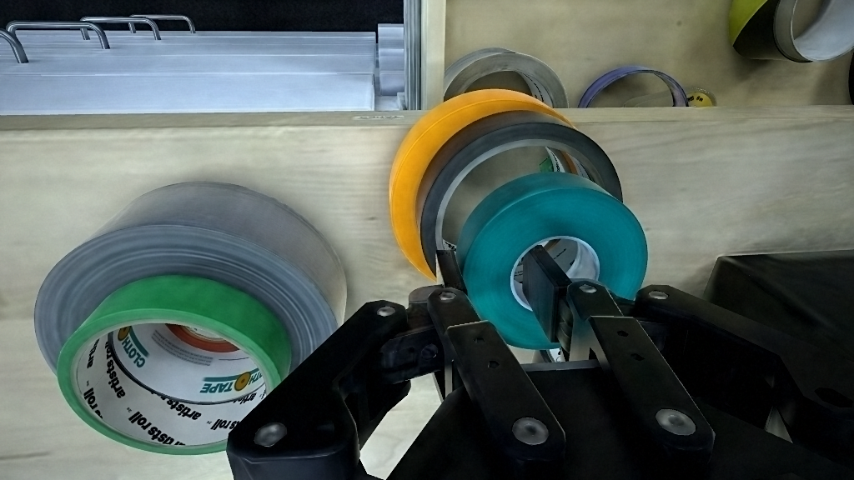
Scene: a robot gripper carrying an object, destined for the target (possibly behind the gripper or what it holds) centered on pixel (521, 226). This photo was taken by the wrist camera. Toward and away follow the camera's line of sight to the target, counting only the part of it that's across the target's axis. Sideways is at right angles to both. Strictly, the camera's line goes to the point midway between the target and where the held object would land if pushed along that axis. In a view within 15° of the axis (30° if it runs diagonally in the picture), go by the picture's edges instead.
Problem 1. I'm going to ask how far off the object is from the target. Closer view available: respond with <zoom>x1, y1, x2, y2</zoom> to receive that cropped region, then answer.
<zoom>350, 60, 650, 360</zoom>
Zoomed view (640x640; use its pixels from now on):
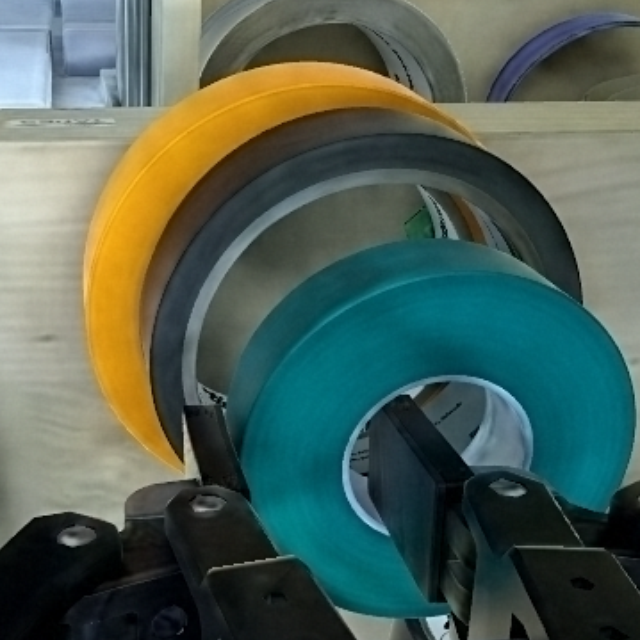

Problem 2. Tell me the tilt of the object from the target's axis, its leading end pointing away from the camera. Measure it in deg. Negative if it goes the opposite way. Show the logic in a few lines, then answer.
If it were straight, the object would be seen about 37° from end-on
It's seen about 33° from end-on
Its rear end leans 37 - 33 = 4° toward the camera, so its leading end points away from the camera
So: 4

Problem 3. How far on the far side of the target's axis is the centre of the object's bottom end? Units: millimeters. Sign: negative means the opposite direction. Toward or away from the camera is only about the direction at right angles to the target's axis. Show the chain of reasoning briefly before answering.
Leading end at (404, 412), target at (366, 354)
Gap along the axis ≈ 17.3 mm
Pushed straight in, it lands at (378, 371)
Its miss has a component of 20.3 px away from the camera
Scale that way ≈ 3.88 px/mm
Offset = 20.3 / 3.88 = 5.2 mm
So: 5.2
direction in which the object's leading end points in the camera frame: [-0.06, -0.43, 0.90]
